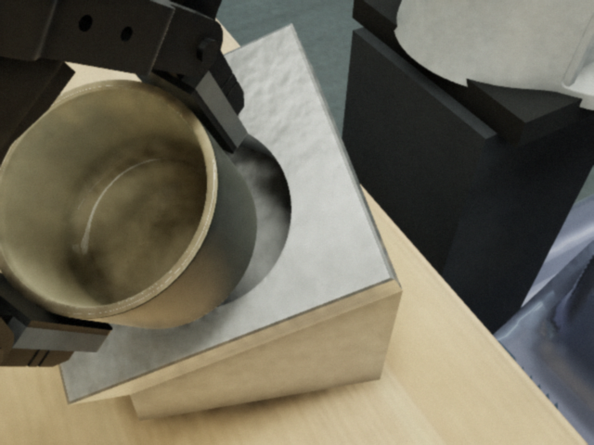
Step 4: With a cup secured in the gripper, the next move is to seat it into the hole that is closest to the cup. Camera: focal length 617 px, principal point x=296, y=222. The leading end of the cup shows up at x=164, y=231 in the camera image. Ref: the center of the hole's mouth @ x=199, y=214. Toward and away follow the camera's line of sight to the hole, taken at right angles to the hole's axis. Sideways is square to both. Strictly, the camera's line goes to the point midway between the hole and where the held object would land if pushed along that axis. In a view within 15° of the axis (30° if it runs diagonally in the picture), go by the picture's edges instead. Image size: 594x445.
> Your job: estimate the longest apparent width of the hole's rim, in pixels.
190 px
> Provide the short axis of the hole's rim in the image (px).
173 px
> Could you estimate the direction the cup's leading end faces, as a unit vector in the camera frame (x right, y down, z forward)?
[0.19, 0.24, 0.95]
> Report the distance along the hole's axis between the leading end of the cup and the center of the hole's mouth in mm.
13 mm
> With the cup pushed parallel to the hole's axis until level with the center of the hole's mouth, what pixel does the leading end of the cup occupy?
x=182, y=239
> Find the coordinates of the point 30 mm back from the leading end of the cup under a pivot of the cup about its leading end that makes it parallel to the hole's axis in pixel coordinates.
x=110, y=210
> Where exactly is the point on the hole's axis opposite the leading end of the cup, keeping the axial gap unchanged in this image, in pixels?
x=182, y=205
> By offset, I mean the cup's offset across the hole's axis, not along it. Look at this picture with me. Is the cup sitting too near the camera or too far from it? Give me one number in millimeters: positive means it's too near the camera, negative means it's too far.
-1 mm
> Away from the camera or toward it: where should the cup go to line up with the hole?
Toward it
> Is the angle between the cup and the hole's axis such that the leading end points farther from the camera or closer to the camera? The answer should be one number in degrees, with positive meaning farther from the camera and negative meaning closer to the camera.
0
